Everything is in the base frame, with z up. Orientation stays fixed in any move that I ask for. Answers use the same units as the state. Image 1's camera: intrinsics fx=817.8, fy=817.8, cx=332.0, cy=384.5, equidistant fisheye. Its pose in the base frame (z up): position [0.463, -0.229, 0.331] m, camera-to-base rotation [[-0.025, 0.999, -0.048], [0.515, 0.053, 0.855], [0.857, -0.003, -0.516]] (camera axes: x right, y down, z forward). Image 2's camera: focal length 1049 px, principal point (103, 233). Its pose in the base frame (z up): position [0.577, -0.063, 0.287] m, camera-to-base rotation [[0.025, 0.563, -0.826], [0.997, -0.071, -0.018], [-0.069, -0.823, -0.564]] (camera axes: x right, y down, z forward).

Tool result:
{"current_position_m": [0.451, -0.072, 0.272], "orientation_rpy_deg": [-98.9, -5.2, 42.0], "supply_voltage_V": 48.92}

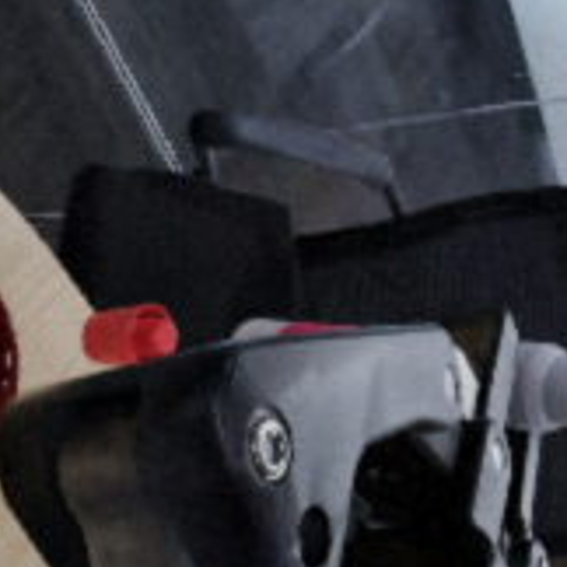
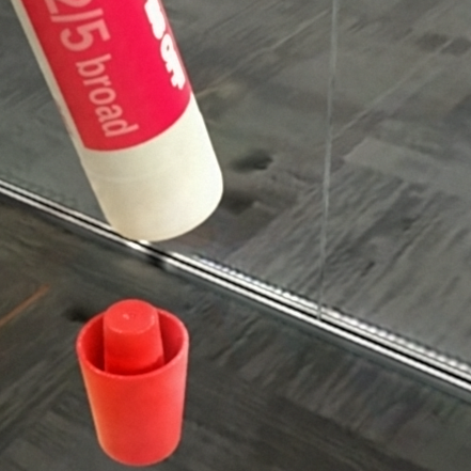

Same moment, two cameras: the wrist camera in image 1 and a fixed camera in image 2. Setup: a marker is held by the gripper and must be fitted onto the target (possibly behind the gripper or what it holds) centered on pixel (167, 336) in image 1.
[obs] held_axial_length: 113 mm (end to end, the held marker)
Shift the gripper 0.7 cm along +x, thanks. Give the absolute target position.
[0.458, -0.072, 0.272]
